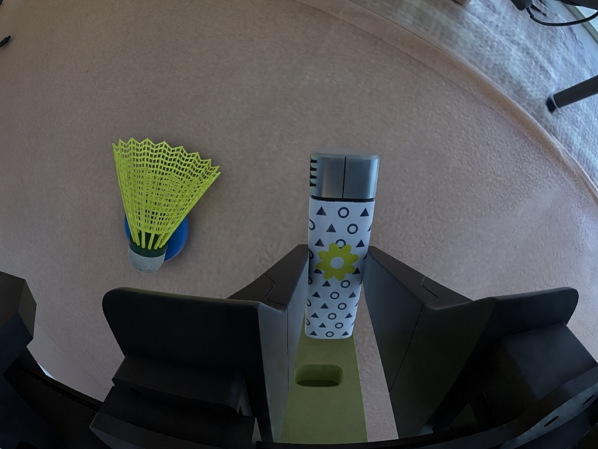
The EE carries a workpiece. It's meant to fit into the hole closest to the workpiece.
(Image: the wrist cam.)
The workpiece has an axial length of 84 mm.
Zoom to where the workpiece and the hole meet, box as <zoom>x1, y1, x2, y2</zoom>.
<zoom>190, 159, 480, 449</zoom>
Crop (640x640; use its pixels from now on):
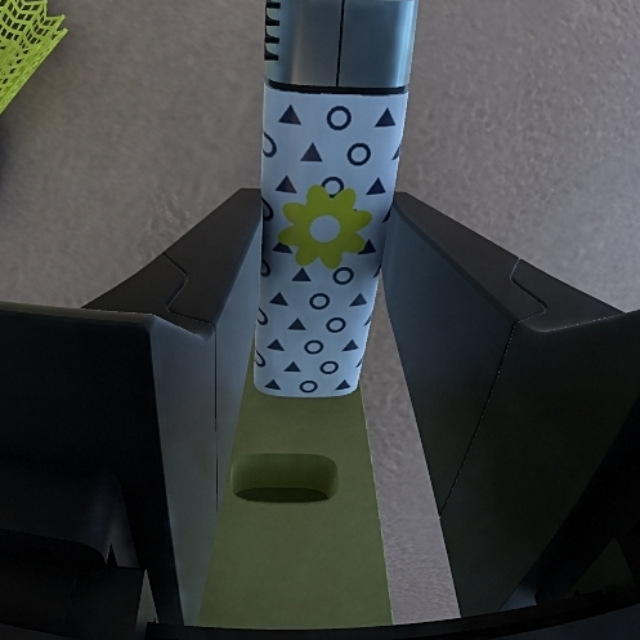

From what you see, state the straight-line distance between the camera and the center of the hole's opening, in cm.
14.1 cm

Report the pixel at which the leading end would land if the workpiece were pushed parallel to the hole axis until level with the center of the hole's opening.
[299, 425]

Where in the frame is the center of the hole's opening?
[284, 477]

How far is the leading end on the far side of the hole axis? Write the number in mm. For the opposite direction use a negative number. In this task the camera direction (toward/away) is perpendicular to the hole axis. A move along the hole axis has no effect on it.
15.3

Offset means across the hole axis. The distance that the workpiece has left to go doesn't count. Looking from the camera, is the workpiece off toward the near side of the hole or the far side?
Far side

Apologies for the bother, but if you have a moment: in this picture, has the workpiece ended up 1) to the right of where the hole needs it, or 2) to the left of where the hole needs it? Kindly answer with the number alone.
1

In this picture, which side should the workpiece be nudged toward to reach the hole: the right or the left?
It should be nudged toward the left.

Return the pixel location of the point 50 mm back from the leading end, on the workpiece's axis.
[327, 183]

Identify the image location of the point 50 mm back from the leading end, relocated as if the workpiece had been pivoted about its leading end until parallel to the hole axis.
[324, 183]

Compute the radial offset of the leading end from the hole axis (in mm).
15.5 mm
